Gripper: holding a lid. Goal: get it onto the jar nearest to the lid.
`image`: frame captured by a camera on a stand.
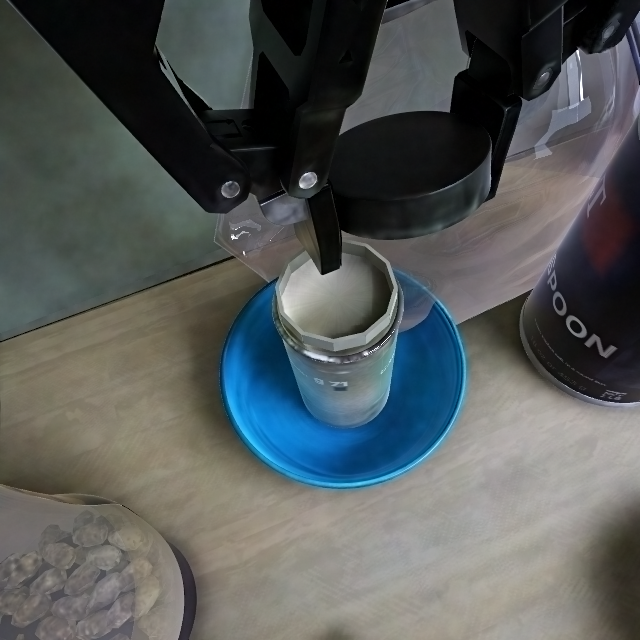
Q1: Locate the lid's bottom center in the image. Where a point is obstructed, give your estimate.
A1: (403, 188)

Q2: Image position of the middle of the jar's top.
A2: (335, 286)

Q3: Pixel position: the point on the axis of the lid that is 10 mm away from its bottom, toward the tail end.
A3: (399, 158)

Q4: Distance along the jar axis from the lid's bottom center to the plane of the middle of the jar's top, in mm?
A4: 36 mm

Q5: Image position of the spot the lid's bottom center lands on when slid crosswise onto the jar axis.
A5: (329, 223)

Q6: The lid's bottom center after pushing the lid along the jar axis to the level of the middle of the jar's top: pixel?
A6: (396, 257)

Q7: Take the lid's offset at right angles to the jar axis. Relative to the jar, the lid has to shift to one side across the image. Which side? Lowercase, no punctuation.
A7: left

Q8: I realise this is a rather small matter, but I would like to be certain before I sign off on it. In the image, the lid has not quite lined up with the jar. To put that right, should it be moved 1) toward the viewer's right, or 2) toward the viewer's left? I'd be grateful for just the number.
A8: 2

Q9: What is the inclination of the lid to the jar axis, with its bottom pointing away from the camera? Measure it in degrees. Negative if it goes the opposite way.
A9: -15

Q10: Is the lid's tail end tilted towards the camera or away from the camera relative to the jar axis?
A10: Away

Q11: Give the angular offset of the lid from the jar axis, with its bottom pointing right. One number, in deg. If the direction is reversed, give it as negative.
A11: 9

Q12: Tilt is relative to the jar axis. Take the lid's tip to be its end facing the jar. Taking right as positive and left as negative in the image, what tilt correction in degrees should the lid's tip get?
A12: -9°

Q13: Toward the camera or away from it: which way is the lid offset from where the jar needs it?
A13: Away

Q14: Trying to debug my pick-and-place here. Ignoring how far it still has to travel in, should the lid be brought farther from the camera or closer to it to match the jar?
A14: Closer
